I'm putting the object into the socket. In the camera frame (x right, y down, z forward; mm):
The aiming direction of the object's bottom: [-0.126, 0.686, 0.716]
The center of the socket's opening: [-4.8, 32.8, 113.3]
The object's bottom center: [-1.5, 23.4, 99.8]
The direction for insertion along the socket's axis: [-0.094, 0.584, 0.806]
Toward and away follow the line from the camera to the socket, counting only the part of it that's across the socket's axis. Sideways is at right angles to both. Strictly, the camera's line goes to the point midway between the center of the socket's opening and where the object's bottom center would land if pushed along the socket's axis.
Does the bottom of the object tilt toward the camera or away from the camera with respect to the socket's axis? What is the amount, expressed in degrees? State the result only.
toward, 8.0 degrees

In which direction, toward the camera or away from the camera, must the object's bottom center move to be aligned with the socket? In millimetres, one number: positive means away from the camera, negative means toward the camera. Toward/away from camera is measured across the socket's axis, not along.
0.0

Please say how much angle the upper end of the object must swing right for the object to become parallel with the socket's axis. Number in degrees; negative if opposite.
-0.6

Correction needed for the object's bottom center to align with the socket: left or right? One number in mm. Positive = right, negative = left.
-1.7
